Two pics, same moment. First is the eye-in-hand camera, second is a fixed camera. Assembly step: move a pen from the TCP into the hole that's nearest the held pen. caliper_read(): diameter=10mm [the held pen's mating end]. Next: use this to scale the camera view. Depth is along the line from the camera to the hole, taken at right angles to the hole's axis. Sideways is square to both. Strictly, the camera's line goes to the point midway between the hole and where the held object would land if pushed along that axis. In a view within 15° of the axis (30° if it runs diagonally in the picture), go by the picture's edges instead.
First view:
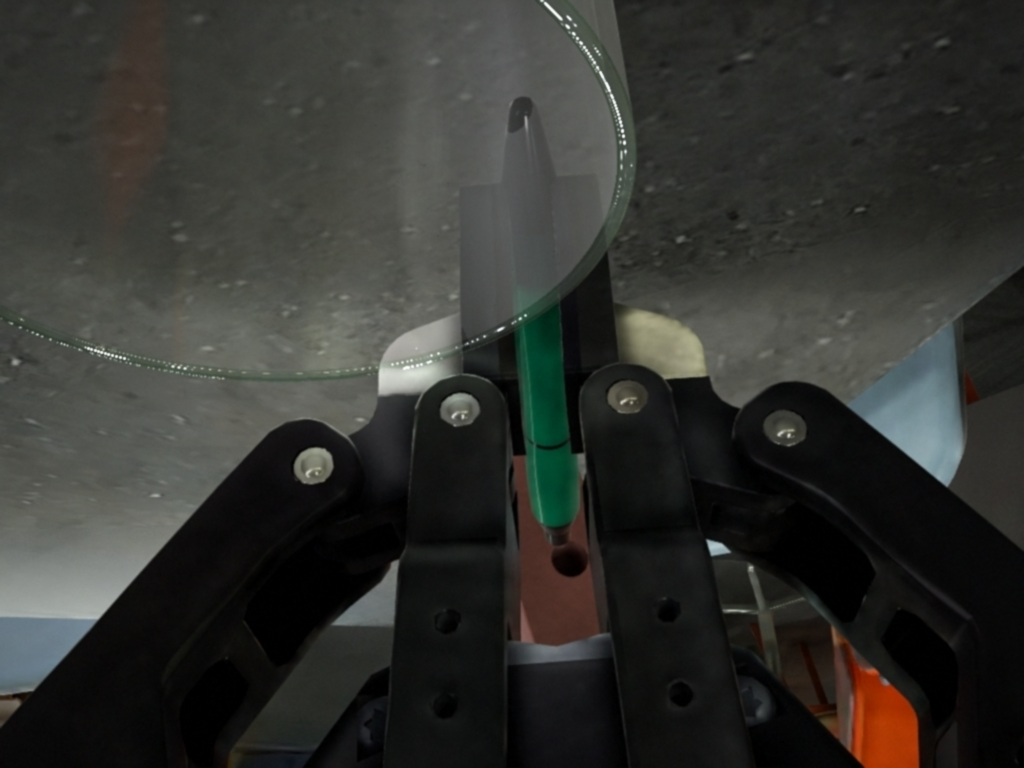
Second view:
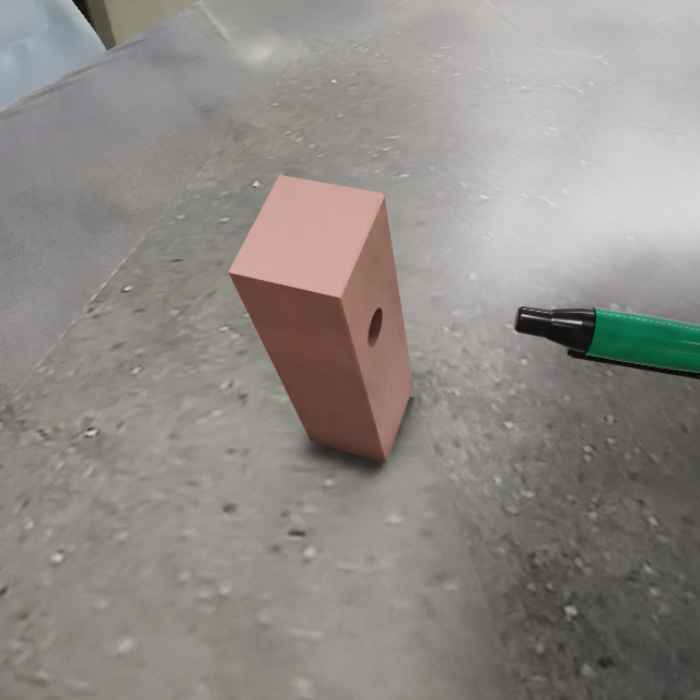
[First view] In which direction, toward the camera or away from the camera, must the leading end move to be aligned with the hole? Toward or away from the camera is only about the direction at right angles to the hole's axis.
away
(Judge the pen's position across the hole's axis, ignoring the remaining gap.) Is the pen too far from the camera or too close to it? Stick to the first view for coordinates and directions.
Too close to the camera, by 8.9 mm.
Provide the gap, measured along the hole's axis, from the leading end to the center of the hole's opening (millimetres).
33.4 mm
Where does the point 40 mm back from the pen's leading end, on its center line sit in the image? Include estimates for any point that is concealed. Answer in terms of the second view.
(683, 346)
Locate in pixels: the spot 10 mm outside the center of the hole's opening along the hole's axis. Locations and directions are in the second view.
(412, 336)
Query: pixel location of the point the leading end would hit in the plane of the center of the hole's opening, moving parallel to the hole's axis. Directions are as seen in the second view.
(387, 290)
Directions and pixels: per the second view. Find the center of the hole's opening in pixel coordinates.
(375, 327)
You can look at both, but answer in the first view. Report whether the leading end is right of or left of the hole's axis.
left
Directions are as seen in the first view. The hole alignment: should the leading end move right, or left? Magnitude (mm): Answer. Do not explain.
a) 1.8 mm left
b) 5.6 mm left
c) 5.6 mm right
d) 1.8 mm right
c
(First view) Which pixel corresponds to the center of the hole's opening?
(569, 558)
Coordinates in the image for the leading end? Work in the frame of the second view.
(516, 318)
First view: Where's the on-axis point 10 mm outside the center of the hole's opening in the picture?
(576, 547)
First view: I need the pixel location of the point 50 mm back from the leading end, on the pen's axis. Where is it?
(549, 436)
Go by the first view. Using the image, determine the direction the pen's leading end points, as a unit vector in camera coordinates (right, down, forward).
[0.07, 0.55, 0.83]
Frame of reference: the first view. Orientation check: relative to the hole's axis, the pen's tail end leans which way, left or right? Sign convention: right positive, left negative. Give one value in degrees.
-12.2
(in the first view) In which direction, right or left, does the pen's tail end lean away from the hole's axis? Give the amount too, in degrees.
left, 12.2°
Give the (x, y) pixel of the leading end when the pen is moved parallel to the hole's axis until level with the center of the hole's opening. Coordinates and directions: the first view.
(538, 576)
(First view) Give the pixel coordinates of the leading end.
(557, 535)
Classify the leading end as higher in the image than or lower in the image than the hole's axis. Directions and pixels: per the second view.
higher
